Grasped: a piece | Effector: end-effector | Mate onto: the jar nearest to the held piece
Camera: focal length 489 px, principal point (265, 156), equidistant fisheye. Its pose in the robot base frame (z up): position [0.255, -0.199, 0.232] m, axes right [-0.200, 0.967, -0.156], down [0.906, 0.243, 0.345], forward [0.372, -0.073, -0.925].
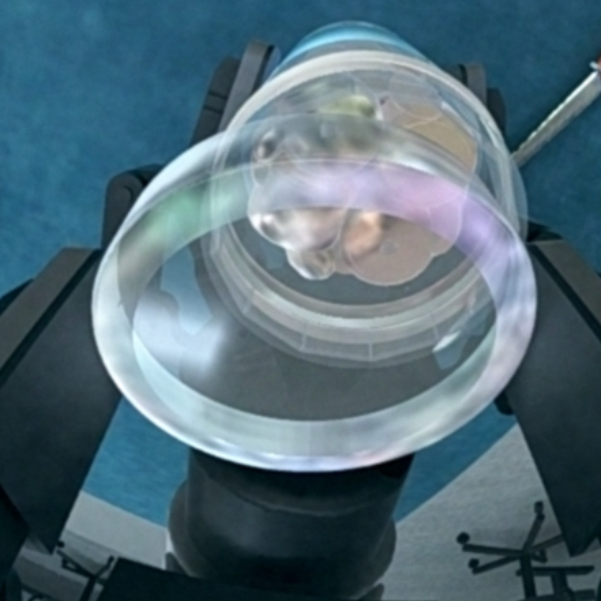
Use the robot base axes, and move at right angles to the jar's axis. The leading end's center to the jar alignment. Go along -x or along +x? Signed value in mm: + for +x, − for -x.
-5.1
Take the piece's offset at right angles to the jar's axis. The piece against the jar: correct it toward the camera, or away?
toward the camera
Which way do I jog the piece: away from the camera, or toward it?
toward
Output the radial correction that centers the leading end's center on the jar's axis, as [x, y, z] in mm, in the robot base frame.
[-5.1, 6.6, 0.0]
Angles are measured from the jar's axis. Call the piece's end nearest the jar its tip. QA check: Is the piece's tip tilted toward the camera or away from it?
The tip is tilted 4° toward the camera.
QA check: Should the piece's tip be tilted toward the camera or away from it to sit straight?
The tip should be tilted 4° away from the camera.
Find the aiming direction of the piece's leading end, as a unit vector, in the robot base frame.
[-0.05, -0.11, -0.99]
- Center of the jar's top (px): (370, 245)
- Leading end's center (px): (314, 306)
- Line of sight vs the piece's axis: 42 degrees
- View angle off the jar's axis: 31 degrees
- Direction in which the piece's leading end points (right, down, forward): [0.06, -0.41, 0.91]
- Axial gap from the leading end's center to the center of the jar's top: 11.2 mm
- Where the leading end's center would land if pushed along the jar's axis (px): (319, 263)
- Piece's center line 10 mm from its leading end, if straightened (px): (308, 355)
